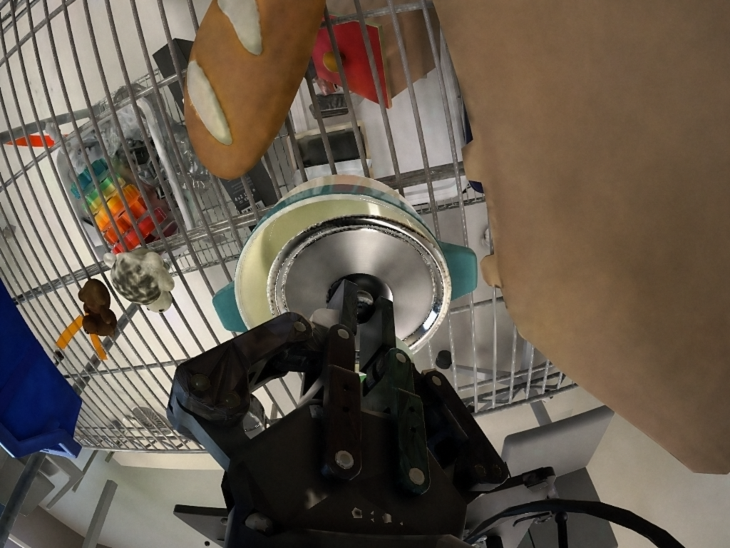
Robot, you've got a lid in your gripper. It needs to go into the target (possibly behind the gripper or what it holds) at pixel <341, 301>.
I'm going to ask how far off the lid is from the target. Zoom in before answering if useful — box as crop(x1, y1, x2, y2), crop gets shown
crop(100, 110, 520, 530)
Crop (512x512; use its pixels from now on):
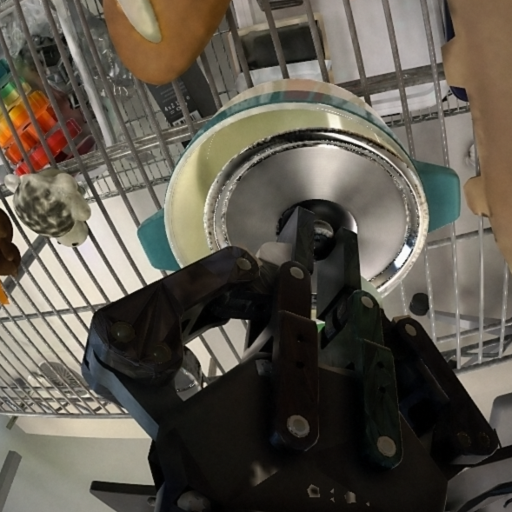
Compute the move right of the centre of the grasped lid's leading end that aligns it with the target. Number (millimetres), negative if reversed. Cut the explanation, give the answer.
-9.7
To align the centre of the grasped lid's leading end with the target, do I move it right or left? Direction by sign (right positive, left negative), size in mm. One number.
-9.7
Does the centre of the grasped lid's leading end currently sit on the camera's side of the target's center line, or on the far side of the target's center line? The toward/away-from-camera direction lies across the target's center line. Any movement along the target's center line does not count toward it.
camera's side
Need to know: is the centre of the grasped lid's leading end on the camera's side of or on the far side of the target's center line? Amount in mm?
camera's side, 8.1 mm
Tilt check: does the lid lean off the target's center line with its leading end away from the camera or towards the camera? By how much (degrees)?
towards, 3 deg
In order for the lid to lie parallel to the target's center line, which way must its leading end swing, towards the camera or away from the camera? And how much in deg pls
away, 3 deg
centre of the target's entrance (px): (295, 233)
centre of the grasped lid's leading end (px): (316, 227)
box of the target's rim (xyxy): [168, 109, 420, 322]
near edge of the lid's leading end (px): (317, 138)
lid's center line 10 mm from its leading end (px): (316, 241)
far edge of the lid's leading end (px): (315, 295)
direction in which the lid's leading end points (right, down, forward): [-0.02, -0.55, 0.84]
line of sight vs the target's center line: 34 deg
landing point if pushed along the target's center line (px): (315, 218)
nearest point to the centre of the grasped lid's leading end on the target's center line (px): (294, 242)
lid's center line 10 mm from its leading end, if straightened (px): (316, 240)
